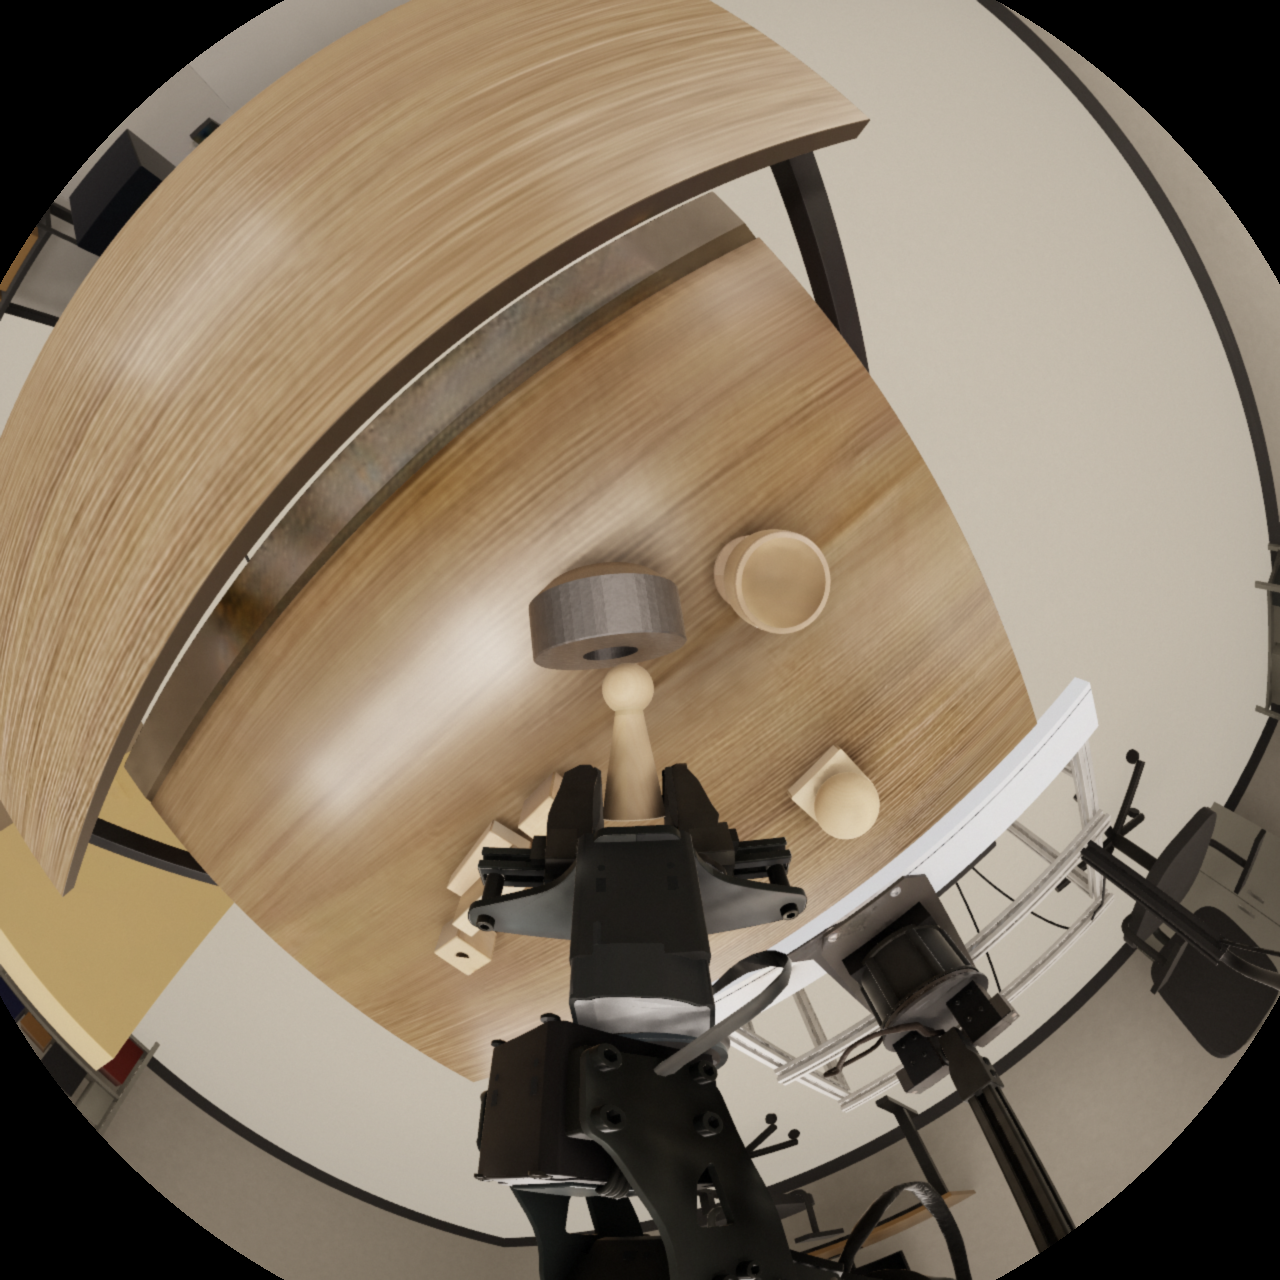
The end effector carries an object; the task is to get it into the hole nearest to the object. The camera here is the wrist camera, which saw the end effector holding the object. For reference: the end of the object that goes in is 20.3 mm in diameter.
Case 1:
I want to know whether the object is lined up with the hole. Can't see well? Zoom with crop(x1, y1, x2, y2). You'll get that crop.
crop(510, 530, 790, 810)
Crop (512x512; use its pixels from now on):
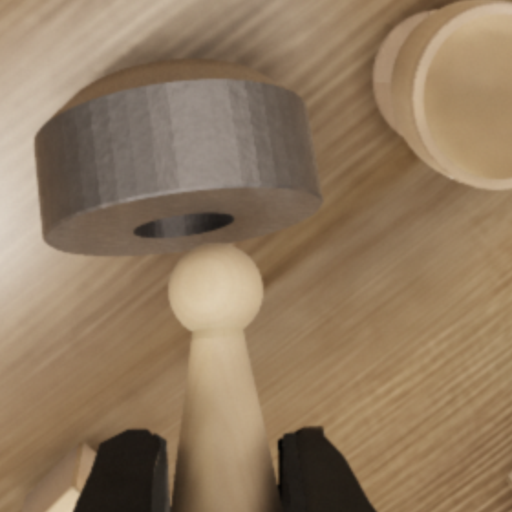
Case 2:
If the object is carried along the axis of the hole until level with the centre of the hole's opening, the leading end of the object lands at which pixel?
[209, 216]
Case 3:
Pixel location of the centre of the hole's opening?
[184, 226]
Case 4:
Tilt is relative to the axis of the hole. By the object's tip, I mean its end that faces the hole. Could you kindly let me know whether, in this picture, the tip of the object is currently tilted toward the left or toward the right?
The tip is tilted toward the right.
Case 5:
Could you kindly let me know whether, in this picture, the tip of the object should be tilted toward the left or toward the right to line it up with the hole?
The tip should be tilted toward the left.
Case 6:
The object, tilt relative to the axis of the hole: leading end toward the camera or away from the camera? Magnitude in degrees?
1° away
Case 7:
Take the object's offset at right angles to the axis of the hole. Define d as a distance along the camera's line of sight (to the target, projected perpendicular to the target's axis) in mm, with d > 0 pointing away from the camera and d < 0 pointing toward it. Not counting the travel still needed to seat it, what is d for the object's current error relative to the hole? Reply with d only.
-5.7
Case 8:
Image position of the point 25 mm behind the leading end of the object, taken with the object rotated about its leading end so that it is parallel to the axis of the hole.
[230, 358]
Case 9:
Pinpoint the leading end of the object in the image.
[213, 243]
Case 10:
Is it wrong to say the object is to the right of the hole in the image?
No
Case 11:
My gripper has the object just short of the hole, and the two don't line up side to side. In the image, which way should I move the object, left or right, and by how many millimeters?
Left, 5.9 mm
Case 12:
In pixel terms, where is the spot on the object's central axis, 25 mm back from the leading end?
[218, 359]
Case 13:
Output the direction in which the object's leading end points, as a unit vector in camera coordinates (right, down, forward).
[-0.05, -0.97, 0.24]
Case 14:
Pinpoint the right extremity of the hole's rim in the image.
[234, 218]
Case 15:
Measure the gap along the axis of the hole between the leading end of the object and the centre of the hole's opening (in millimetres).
6.0
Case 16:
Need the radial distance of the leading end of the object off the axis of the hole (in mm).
8.2
